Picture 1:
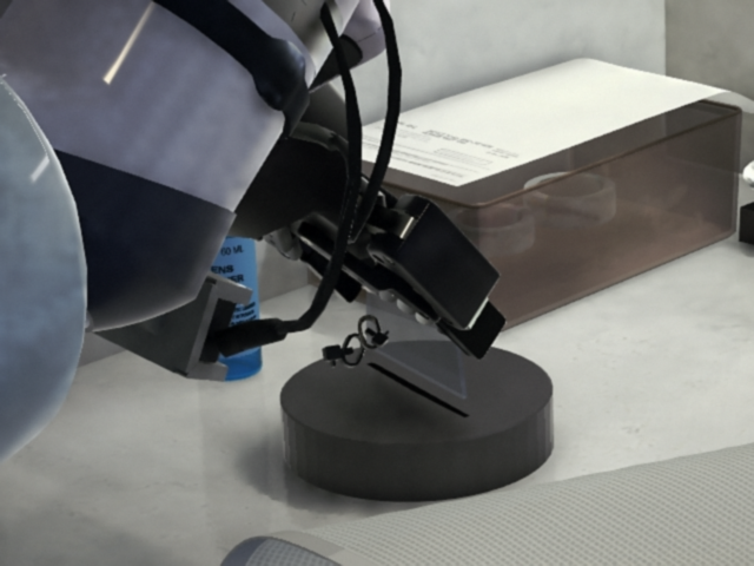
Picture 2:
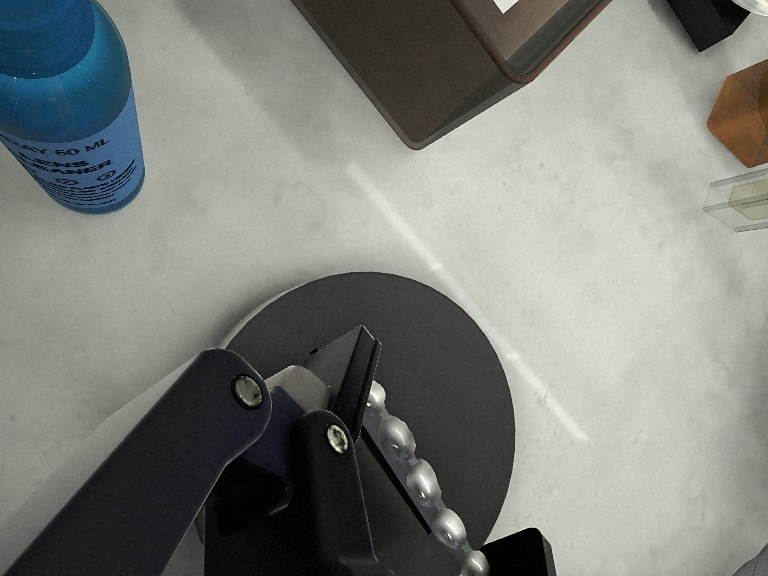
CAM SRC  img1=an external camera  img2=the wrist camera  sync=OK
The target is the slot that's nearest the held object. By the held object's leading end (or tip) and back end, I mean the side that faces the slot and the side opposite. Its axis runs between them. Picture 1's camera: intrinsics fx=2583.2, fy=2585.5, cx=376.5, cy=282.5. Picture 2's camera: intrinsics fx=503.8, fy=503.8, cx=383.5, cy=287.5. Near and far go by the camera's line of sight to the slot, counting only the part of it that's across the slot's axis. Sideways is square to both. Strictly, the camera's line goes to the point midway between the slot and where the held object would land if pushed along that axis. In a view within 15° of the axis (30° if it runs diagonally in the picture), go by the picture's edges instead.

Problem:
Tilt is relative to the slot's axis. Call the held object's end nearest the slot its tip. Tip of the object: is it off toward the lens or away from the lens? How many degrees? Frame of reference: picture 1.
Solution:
Away from the lens, 3°
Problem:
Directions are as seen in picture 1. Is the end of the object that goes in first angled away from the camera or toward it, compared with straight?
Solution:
away
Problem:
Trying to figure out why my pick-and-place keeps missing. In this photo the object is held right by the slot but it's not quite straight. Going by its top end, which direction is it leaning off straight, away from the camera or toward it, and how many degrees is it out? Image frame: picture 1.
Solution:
Toward the camera, 3°
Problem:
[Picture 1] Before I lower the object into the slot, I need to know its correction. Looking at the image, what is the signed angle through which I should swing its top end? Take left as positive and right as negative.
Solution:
-3°
